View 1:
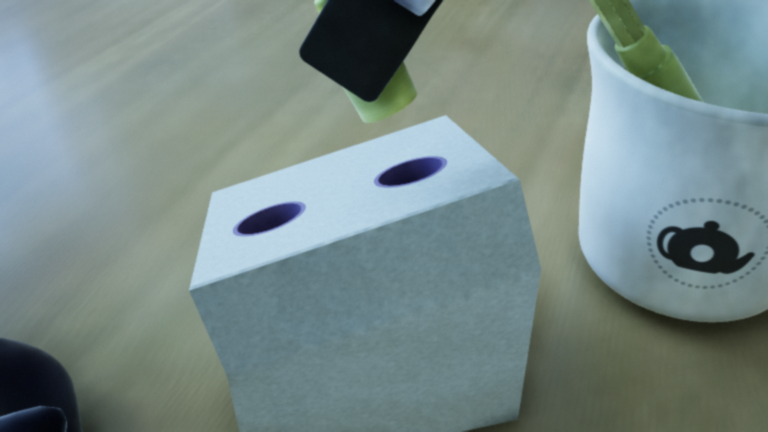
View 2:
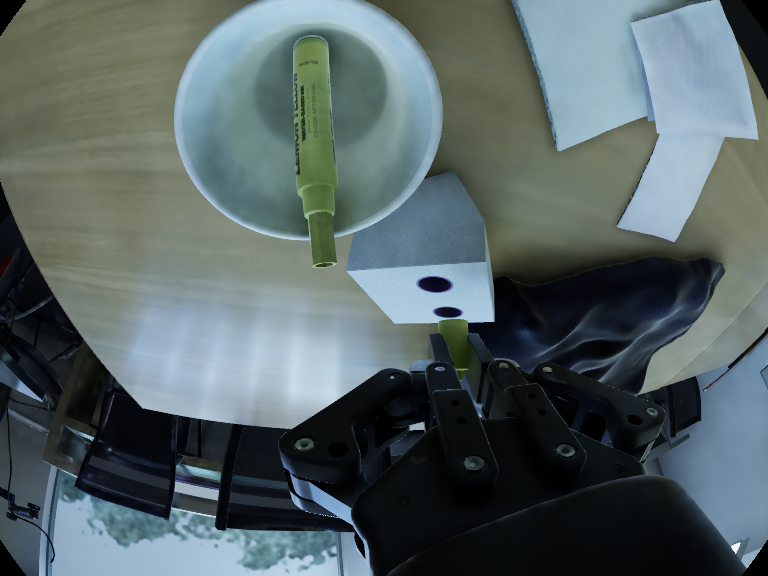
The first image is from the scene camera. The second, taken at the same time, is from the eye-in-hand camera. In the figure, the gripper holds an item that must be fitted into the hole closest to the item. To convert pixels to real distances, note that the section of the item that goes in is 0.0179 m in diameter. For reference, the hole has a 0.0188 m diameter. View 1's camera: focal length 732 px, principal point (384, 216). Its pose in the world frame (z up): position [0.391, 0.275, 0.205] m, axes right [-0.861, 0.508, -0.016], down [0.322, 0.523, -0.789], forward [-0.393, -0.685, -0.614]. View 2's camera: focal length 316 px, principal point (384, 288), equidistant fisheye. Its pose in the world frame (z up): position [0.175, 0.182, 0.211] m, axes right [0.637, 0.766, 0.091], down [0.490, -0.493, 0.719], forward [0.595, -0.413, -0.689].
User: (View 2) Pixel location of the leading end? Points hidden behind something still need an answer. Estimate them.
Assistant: (453, 321)
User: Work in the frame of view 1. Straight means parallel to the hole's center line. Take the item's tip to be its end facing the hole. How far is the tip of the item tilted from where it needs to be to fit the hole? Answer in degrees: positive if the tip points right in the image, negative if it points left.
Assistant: +11°
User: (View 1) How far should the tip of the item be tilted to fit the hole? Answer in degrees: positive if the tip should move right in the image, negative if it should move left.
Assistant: -11°
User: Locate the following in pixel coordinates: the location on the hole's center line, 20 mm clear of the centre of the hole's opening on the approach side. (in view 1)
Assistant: (390, 104)
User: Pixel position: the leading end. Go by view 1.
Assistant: (390, 106)
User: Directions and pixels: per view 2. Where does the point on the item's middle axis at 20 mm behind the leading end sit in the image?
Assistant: (453, 358)
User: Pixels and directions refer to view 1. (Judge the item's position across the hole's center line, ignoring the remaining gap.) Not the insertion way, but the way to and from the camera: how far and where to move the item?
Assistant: 11.5 mm farther from the camera
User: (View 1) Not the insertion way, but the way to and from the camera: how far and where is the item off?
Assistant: 11.5 mm too close to the camera
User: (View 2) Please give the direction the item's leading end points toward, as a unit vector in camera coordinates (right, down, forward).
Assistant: [0.02, -0.96, 0.28]
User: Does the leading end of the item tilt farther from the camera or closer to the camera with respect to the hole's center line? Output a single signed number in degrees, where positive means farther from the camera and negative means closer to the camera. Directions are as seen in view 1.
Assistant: 4
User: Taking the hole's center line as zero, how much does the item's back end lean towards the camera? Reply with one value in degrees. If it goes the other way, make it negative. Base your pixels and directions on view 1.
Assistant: 4
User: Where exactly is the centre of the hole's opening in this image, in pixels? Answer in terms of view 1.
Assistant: (410, 171)
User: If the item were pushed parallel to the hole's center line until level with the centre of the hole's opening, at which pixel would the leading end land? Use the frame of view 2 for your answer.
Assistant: (454, 285)
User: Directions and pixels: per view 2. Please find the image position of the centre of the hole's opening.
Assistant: (434, 284)
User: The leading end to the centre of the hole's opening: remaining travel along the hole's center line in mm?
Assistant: 22.1 mm
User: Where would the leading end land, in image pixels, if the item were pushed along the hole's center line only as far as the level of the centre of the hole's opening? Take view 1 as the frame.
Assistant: (413, 184)
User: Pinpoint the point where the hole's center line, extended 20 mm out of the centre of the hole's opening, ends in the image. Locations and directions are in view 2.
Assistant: (432, 317)
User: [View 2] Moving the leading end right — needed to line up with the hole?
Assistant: No
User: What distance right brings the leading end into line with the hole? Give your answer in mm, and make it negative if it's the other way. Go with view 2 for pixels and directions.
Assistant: -11.4
